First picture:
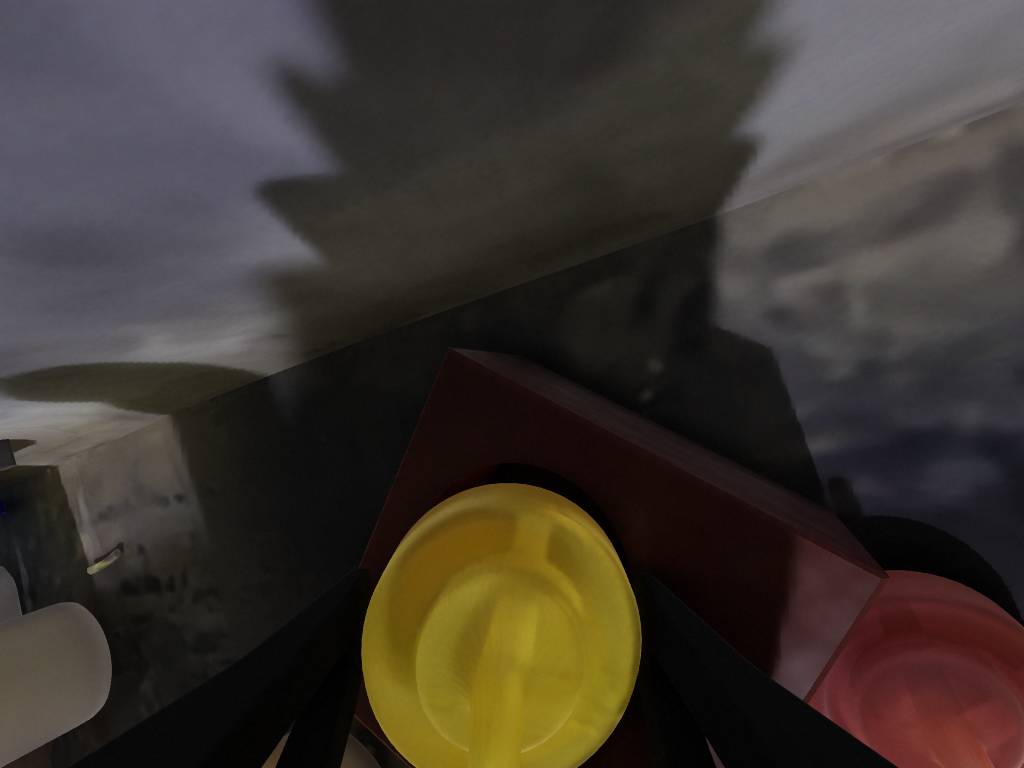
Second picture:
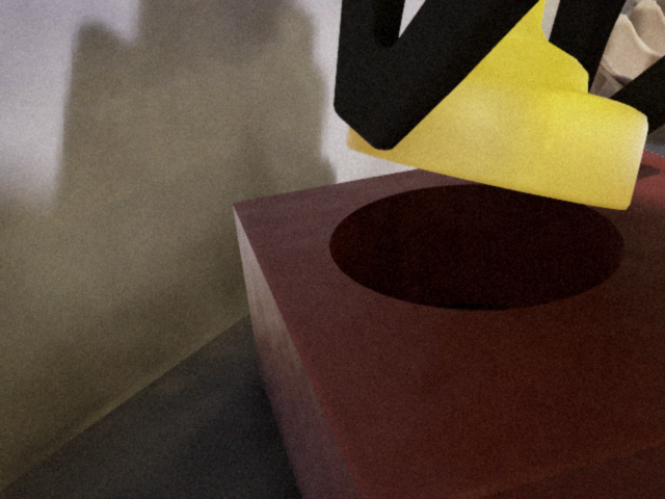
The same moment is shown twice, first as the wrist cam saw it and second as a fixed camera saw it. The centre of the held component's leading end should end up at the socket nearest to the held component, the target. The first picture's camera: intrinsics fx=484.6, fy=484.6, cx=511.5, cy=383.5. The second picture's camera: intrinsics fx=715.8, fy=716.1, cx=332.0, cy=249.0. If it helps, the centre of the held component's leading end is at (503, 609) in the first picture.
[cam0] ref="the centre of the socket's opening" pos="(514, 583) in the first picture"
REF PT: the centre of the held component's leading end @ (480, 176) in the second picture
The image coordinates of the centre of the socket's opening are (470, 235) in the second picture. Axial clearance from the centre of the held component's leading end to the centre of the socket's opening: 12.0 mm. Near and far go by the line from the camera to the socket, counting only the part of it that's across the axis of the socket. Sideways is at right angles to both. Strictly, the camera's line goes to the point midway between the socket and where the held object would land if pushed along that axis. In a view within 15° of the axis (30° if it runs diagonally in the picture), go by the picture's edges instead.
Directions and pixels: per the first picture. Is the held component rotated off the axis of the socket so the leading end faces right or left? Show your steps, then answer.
Leading end at (503, 609)
30 mm back along its center line: (498, 702)
If it were straight, that would be at (428, 692)
The difference has a component of 58.9 px right
At about 6.76 px/mm, that's 58.9 / 6.76 = 8.7 mm
Its rear end leans asin(8.7 / 30) = 17° that way, so its leading end points left
=> left

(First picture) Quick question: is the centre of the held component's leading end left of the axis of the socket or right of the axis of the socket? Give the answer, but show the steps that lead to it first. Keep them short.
Leading end at (503, 609), socket at (514, 583)
Gap along the axis ≈ 12.0 mm
Pushed straight in, it lands at (523, 587)
Its miss has a component of 9.4 px right
Scale that way ≈ 4.32 px/mm
Offset = 9.4 / 4.32 = 2.2 mm
=> right

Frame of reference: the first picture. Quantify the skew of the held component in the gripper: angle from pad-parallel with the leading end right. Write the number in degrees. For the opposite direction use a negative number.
1

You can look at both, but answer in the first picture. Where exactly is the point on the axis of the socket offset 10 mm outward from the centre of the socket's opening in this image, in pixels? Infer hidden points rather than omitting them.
(497, 600)

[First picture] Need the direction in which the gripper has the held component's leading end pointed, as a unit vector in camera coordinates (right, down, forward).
[0.01, -0.02, 1.00]

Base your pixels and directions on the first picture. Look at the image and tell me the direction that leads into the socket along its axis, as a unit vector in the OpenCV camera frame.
[0.39, -0.01, 0.92]

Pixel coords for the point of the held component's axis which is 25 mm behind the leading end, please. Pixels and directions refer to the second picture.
(512, 44)

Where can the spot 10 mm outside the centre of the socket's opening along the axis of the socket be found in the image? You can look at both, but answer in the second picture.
(470, 188)

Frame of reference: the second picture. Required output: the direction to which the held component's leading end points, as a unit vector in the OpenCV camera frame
[-0.20, 0.96, 0.18]

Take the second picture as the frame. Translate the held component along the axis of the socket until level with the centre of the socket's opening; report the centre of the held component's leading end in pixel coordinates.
(480, 232)
